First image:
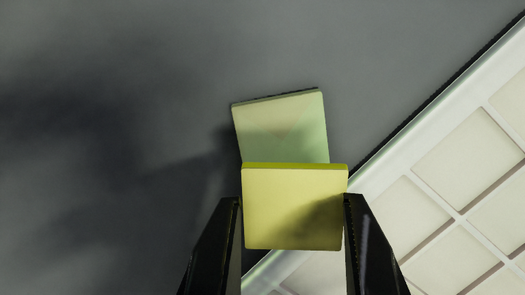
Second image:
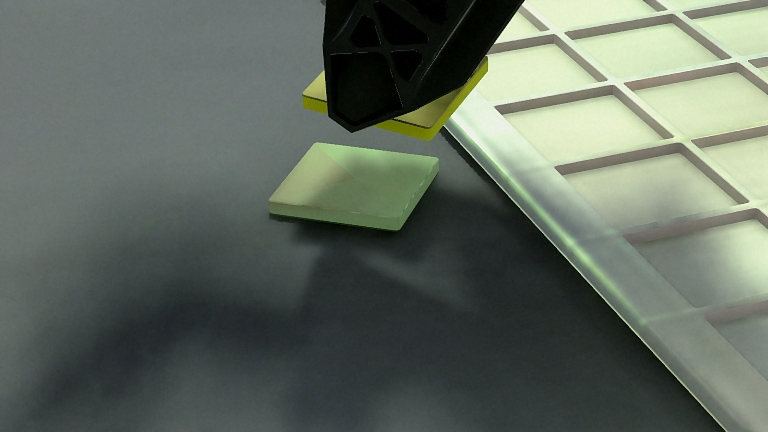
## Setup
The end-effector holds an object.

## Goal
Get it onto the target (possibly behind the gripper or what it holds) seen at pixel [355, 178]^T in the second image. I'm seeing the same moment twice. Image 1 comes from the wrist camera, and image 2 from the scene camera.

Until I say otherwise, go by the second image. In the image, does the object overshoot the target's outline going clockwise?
Yes.
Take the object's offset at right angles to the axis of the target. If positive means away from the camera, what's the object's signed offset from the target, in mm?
-3.9 mm
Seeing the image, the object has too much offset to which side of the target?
The right
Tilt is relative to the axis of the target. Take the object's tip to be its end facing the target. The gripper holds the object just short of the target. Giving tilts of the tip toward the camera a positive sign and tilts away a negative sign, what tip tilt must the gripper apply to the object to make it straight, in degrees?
+9°
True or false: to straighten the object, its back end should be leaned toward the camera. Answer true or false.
false
